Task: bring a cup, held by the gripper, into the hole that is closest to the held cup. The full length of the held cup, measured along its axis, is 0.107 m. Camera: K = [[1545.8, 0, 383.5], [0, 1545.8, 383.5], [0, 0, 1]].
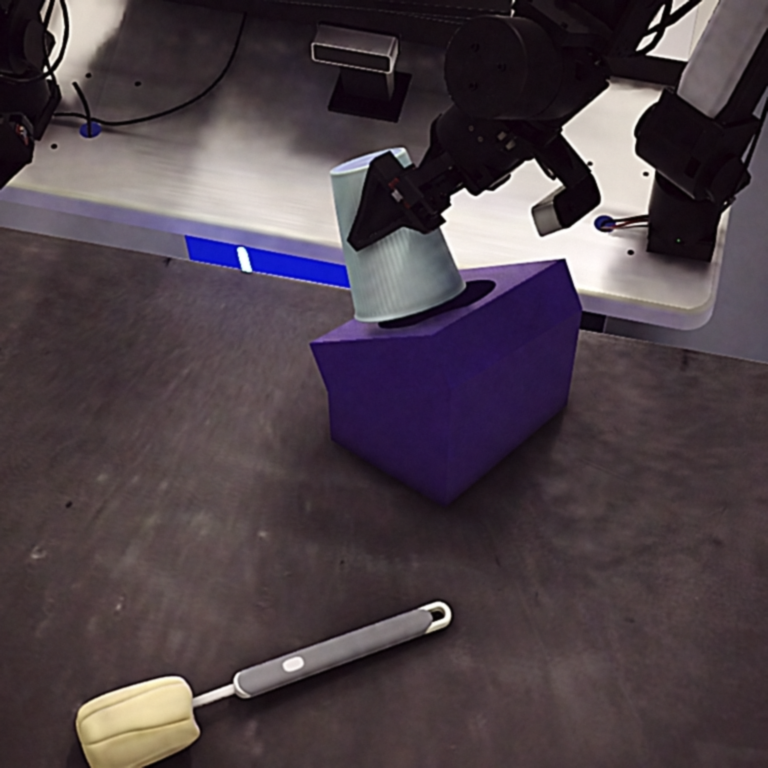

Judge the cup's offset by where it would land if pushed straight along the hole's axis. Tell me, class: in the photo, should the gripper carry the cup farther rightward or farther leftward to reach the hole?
It should carry it farther rightward.
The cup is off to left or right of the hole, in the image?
Left
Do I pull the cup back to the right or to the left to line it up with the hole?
right
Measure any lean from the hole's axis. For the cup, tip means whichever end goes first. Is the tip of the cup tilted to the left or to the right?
The tip is tilted to the left.
